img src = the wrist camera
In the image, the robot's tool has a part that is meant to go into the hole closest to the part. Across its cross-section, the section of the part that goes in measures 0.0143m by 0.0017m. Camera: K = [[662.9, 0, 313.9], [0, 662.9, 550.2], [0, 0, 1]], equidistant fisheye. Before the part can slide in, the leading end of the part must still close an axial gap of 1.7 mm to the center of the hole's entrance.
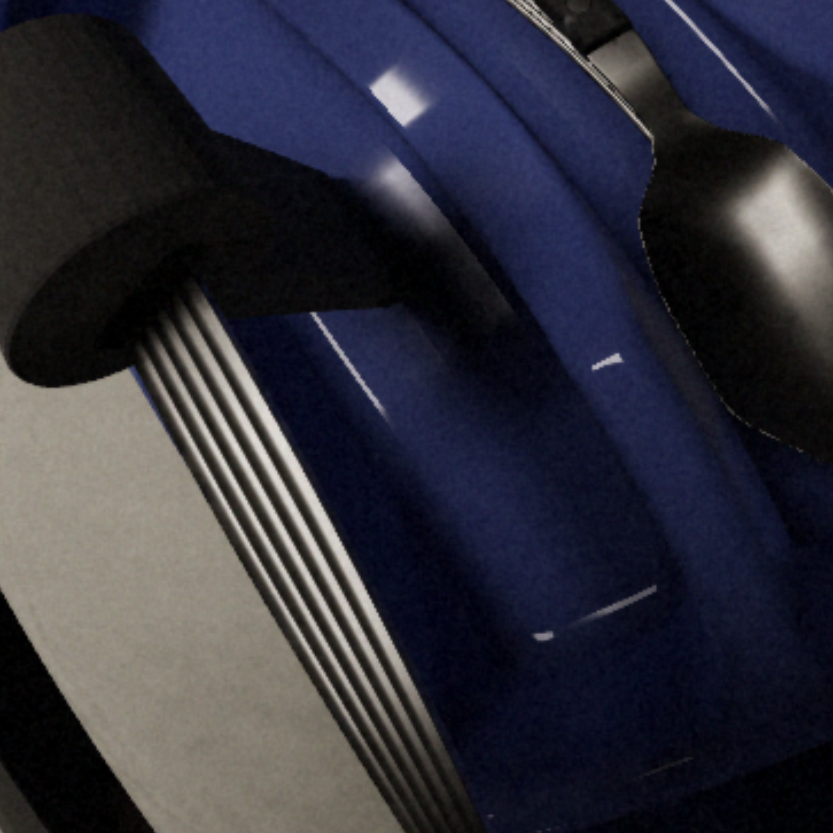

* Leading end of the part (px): (157, 310)
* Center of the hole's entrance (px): (146, 299)
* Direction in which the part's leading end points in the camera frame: [-0.49, -0.86, 0.15]
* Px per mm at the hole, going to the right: 8.6
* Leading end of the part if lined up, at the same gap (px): (152, 309)
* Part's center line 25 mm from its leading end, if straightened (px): (269, 489)
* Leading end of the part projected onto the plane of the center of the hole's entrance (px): (151, 299)
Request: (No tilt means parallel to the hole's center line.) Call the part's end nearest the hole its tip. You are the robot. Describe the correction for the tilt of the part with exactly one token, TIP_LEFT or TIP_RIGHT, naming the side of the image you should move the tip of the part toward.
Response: TIP_LEFT
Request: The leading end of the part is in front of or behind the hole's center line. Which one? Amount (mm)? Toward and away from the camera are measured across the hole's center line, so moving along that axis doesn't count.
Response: 0.8 mm behind
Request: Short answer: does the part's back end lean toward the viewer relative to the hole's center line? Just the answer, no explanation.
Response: Yes
